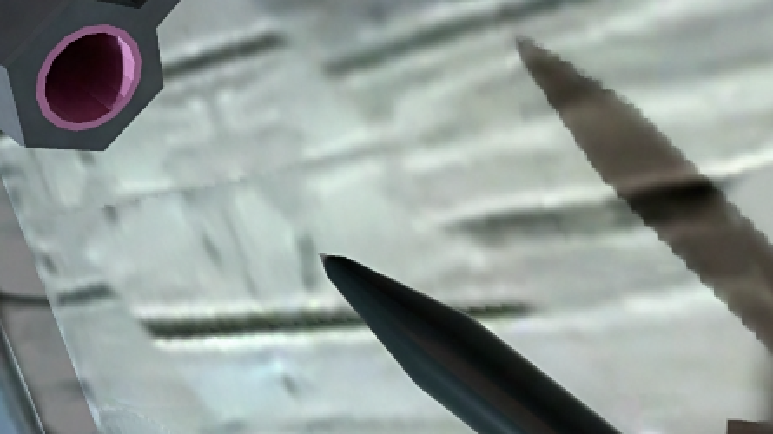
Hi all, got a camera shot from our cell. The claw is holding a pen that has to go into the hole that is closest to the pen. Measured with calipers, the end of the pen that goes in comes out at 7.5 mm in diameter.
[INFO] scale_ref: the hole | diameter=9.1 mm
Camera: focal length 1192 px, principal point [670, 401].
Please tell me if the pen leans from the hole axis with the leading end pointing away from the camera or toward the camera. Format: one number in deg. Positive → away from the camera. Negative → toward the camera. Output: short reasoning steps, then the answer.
If it were straight, the pen would be seen about 58° from end-on
It's seen about 68° from end-on
Its tail end leans 68 - 58 = 10° away from the camera, so its leading end points toward the camera
Answer: -10

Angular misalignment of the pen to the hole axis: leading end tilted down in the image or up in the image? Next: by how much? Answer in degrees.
0°

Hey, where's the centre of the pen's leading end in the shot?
[318, 253]

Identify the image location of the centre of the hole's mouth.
[90, 78]

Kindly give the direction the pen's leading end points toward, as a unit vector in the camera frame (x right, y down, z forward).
[-0.79, -0.61, 0.08]

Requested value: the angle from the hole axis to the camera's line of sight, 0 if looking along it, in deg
46°

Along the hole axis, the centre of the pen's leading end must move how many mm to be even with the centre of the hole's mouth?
29.6 mm

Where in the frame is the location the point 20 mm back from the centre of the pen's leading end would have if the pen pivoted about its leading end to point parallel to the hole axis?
[490, 385]

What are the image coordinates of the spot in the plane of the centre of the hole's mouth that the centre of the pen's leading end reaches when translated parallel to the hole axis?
[93, 80]
